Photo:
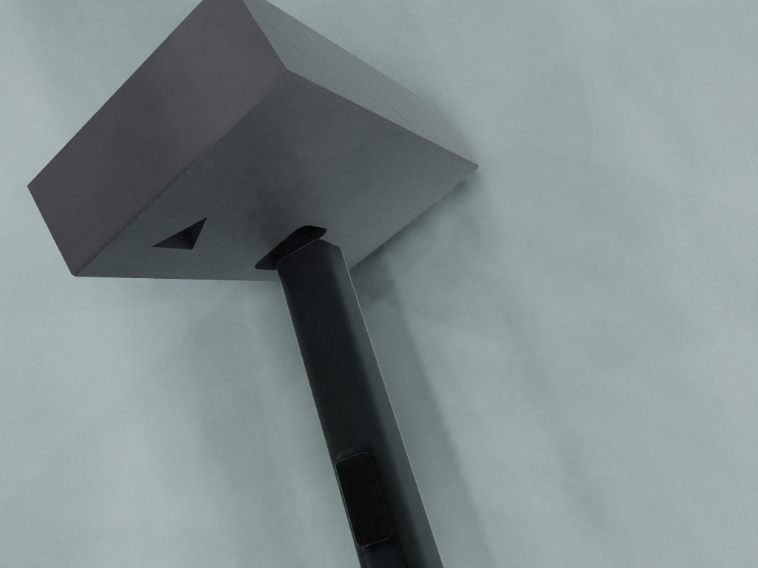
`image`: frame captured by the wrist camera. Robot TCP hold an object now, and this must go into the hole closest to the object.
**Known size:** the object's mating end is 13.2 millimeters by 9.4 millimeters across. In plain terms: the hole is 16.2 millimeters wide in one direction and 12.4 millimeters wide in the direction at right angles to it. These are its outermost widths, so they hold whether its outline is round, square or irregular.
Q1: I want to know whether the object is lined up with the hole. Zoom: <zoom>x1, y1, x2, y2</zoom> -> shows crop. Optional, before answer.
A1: <zoom>170, 110, 560, 500</zoom>
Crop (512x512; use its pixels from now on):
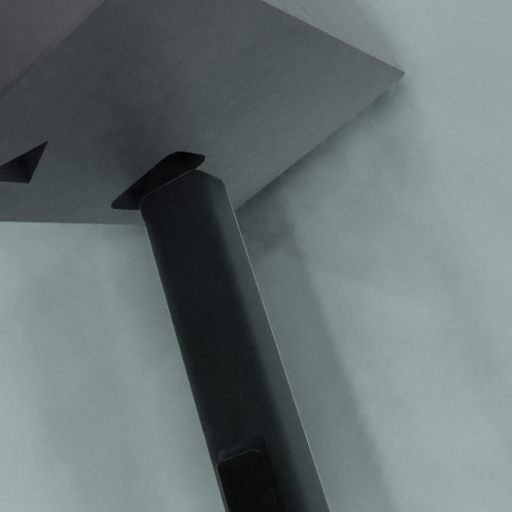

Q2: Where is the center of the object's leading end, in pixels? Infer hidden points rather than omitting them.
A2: (179, 186)

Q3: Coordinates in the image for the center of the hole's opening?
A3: (158, 181)

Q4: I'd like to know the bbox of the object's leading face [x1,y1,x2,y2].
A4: [137, 164, 220, 206]

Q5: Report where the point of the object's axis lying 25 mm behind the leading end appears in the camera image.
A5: (221, 326)

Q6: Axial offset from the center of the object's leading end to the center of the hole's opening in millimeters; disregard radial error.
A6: 3.6 mm

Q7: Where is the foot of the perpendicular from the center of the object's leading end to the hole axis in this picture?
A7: (168, 199)

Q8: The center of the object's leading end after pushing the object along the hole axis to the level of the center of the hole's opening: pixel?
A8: (168, 168)

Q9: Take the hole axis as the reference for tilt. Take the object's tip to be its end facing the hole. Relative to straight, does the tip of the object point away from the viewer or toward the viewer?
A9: away

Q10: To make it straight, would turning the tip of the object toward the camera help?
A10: Yes

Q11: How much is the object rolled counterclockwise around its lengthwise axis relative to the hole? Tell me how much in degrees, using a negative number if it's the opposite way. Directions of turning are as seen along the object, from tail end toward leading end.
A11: 0

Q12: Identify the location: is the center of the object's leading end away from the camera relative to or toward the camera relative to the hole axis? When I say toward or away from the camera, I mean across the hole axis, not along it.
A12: Toward

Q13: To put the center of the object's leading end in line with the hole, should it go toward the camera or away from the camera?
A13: Away

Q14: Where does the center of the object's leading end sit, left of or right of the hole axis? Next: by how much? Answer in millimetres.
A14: 2.6 mm right

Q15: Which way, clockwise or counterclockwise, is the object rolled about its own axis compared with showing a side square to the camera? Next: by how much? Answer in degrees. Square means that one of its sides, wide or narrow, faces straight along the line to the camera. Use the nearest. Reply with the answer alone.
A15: 30° counterclockwise
